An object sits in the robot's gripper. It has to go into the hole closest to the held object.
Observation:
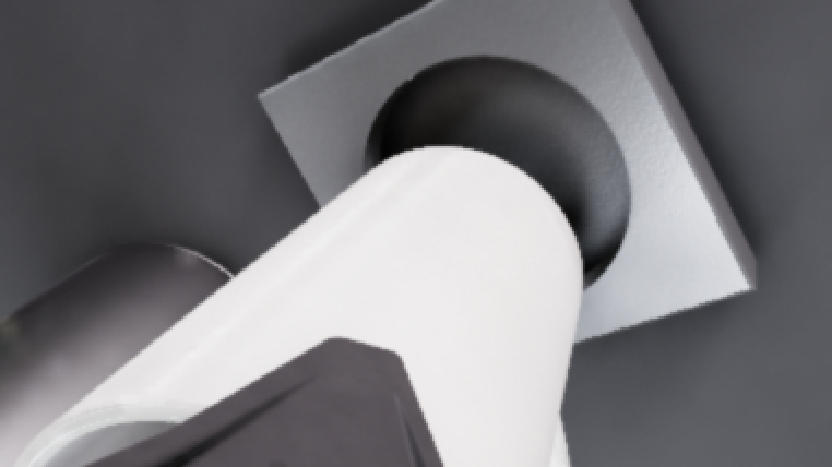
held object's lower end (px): (458, 261)
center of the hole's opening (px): (491, 190)
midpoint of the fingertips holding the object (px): (344, 372)
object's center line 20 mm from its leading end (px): (436, 297)
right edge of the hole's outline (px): (630, 207)
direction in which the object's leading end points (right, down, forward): [0.29, -0.34, 0.89]
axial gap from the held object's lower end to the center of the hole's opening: 6 mm
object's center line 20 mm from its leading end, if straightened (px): (435, 295)
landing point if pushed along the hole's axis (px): (464, 252)
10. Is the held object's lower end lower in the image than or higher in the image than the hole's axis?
lower
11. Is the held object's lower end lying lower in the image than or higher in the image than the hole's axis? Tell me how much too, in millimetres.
20 mm lower
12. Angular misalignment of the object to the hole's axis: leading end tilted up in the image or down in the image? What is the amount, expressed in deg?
1 degree up
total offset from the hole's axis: 21 mm
